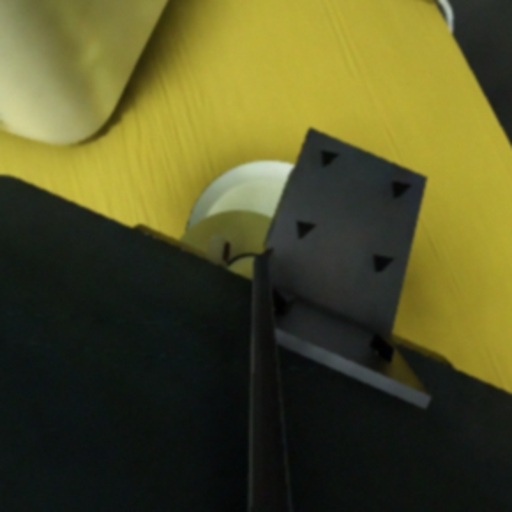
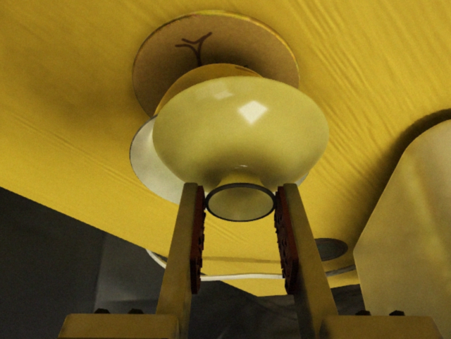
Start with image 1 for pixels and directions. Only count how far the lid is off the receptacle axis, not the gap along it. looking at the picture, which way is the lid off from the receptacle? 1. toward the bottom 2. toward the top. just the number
1
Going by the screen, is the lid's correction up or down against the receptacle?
The correction is up on the screen.
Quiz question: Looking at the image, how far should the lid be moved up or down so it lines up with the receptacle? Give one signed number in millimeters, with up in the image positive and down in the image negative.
+22 mm
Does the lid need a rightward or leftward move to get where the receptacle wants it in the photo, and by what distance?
Rightward, 18 mm
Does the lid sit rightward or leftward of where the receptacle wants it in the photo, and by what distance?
Leftward, 18 mm
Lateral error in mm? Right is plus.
-18 mm
